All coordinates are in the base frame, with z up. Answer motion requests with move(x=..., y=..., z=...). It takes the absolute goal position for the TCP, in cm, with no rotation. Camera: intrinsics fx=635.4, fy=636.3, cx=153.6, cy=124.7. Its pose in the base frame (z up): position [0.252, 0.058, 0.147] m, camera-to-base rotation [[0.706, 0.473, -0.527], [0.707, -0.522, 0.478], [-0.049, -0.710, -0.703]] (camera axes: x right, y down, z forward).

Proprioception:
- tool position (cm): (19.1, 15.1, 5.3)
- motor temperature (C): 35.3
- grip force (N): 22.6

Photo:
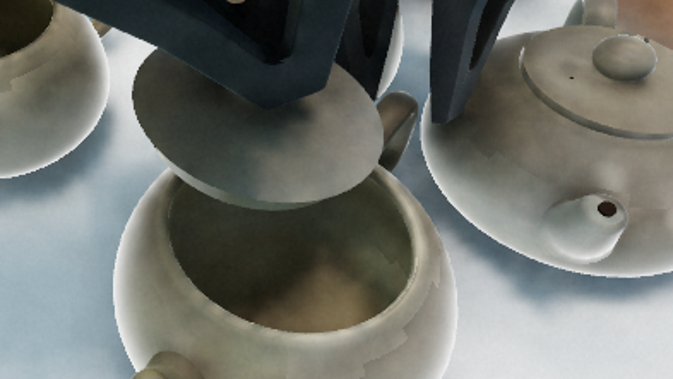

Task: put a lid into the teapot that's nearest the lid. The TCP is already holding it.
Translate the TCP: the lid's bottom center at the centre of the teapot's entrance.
move(x=21.1, y=14.0, z=4.6)
